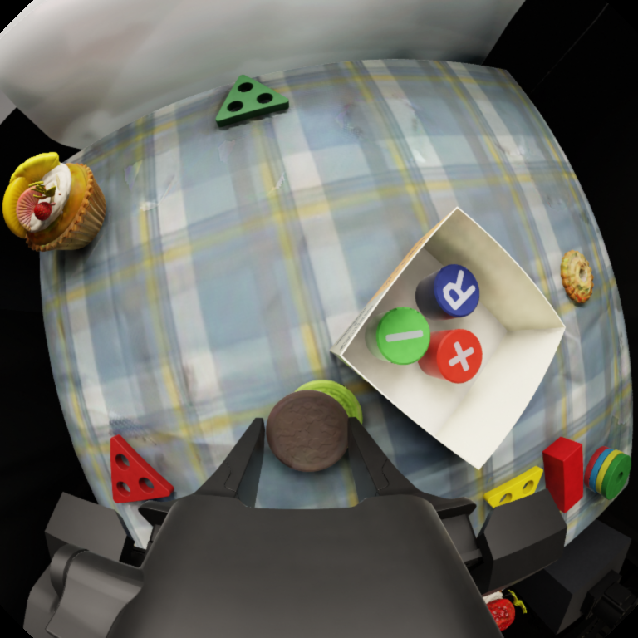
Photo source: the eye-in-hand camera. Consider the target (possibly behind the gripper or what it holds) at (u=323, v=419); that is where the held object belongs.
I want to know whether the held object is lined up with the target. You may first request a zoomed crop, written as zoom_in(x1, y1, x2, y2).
zoom_in(200, 340, 390, 530)
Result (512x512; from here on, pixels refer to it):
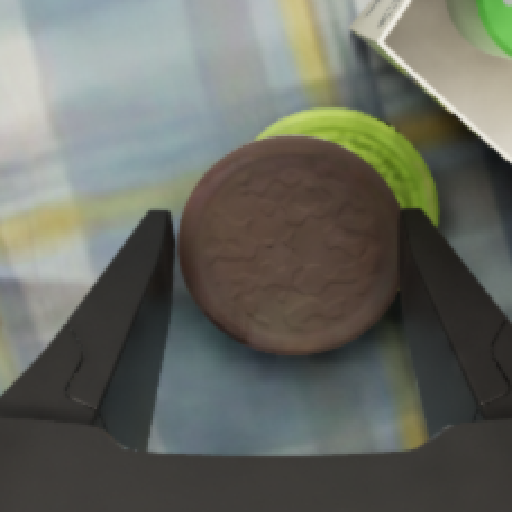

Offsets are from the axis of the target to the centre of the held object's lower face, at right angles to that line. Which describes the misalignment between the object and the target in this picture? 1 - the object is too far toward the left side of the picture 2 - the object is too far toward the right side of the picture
1

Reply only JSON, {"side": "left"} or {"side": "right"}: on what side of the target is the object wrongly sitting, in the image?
{"side": "left"}

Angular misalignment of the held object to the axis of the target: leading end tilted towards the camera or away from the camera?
away

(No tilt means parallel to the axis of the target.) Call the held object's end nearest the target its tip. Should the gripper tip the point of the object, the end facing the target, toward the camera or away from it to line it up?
Toward the camera

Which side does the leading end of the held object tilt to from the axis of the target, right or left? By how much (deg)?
1° left

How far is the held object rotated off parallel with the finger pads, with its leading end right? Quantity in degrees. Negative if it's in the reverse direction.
0

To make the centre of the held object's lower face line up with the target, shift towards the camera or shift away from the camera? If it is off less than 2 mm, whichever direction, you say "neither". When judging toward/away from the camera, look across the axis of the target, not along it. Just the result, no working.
towards
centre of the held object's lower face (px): (292, 243)
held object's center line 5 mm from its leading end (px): (293, 247)
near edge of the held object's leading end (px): (281, 134)
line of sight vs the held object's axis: 10°
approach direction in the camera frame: [-0.04, 0.07, 1.00]
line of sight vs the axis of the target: 16°
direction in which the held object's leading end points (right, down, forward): [-0.04, 0.20, 0.98]
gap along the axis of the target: 5 mm
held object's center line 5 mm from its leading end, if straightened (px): (293, 250)
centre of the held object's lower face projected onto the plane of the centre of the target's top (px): (292, 235)
